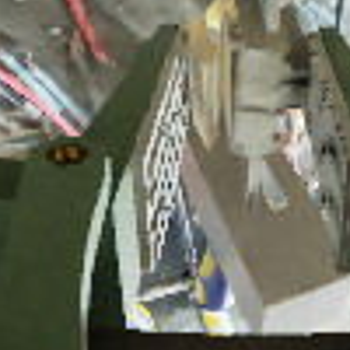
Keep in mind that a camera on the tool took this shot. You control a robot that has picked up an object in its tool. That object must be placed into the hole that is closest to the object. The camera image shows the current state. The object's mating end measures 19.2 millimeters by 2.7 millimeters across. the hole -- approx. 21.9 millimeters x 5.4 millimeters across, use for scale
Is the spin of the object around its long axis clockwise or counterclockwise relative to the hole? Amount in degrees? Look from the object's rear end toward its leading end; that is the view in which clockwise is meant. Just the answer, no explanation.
Clockwise, 13.9°
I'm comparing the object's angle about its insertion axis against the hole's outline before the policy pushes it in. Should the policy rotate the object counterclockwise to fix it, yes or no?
Yes.
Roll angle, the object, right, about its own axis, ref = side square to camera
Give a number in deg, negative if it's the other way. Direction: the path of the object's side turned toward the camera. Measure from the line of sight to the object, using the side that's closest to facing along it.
11.5
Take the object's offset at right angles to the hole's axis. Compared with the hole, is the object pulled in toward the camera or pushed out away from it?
Pulled in
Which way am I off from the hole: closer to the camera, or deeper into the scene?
Closer to the camera.
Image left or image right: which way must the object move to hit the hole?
Image right
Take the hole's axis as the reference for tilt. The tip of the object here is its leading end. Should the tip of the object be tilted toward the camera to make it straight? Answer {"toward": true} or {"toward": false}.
{"toward": false}
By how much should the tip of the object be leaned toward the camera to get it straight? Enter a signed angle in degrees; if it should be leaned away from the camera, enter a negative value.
-5.7°
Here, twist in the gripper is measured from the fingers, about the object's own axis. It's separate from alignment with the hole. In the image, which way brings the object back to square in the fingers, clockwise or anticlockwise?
clockwise
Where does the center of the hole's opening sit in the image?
(265, 180)
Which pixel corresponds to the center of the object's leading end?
(247, 184)
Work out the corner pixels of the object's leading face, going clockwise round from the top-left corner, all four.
(239, 163), (246, 162), (256, 207), (248, 208)
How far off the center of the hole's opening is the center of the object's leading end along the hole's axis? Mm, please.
23 mm
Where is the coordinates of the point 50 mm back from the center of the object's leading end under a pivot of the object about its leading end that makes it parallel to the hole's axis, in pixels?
(256, 68)
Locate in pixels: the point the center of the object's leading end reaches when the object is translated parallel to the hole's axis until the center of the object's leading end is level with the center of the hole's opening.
(244, 223)
